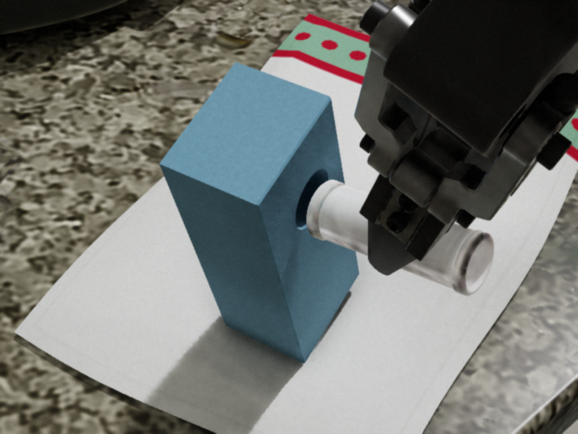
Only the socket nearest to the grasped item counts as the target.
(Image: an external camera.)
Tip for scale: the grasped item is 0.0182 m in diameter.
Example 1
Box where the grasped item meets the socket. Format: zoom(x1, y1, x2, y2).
zoom(250, 50, 540, 340)
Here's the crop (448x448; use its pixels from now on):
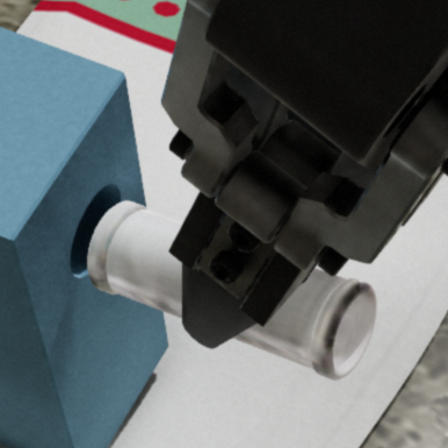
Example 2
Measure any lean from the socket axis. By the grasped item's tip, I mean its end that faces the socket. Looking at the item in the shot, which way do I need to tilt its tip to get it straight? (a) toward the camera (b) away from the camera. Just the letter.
a
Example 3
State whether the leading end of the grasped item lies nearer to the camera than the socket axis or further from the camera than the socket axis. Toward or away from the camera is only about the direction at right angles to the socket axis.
Further
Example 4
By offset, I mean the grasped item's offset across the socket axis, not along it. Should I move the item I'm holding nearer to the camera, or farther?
I should move it nearer.
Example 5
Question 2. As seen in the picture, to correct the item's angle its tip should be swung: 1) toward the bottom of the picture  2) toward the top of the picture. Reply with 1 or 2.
2
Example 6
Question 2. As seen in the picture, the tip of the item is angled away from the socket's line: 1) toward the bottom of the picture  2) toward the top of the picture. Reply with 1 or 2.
1
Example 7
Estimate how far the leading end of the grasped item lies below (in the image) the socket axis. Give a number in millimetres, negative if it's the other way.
1.2
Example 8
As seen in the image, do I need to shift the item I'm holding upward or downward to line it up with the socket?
upward
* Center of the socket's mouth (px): (96, 231)
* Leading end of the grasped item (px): (113, 244)
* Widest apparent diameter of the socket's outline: 100 px
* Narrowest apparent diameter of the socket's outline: 36 px
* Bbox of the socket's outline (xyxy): [70, 184, 120, 277]
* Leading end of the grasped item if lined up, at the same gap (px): (109, 236)
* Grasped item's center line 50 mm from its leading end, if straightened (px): (349, 342)
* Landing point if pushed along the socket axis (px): (100, 239)
